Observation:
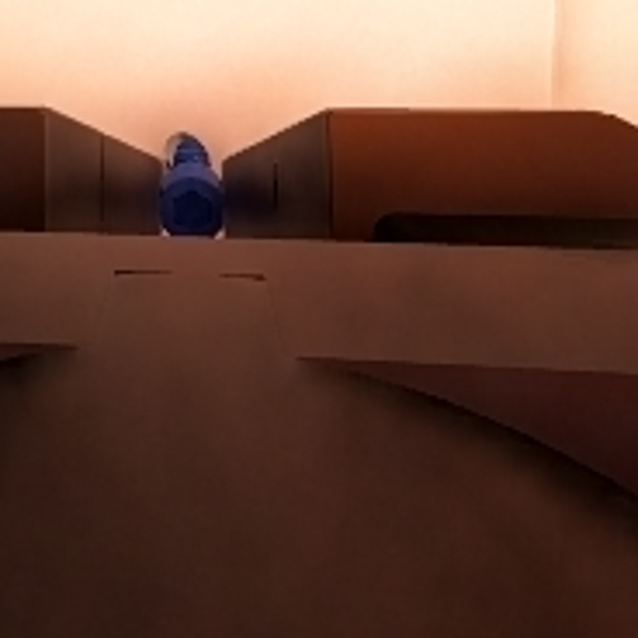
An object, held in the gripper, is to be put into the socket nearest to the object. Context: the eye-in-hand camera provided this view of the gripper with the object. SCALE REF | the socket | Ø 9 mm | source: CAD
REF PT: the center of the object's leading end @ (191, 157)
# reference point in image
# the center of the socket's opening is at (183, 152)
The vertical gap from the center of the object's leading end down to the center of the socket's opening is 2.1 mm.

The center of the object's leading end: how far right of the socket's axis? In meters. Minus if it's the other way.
0.002

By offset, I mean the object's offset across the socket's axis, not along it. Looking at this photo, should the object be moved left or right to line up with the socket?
It should be moved left.

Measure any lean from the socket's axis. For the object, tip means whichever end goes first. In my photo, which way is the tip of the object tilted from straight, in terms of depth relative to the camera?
Away from the camera

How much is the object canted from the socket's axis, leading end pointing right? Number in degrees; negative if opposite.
-6

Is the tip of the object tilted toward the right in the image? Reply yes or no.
no
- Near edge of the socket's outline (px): (189, 134)
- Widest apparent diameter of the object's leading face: 36 px
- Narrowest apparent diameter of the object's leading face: 35 px
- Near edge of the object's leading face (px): (197, 140)
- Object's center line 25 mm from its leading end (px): (192, 202)
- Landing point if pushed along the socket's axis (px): (192, 153)
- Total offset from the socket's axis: 0.002 m
